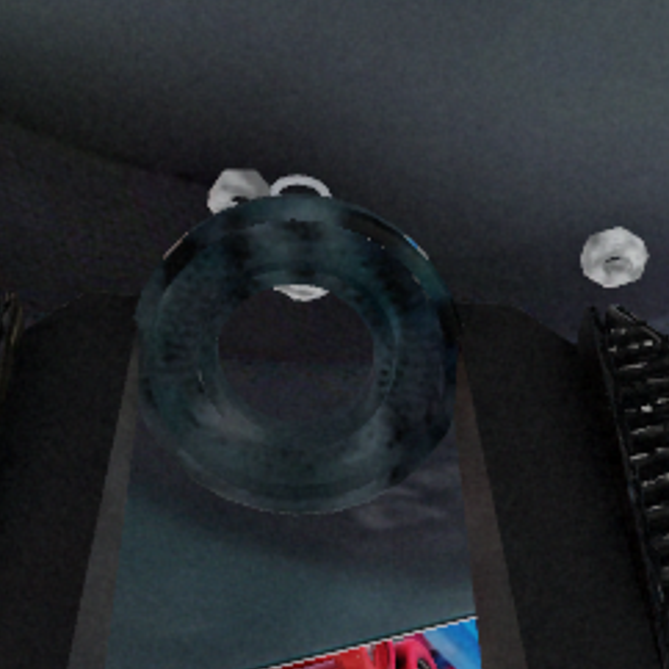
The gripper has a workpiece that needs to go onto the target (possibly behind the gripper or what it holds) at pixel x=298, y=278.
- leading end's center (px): (295, 348)
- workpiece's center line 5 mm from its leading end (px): (295, 361)
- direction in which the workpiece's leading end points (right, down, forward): [0.09, -0.23, 0.97]
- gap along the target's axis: 15.1 mm
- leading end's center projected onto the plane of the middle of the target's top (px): (296, 277)
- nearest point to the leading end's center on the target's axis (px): (298, 349)

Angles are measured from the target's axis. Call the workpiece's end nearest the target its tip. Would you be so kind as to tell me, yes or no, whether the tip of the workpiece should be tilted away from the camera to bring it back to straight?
No

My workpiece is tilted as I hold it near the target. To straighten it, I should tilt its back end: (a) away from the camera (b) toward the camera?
a

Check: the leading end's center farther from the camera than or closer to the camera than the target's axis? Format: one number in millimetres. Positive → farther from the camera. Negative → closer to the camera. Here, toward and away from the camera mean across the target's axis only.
-0.3
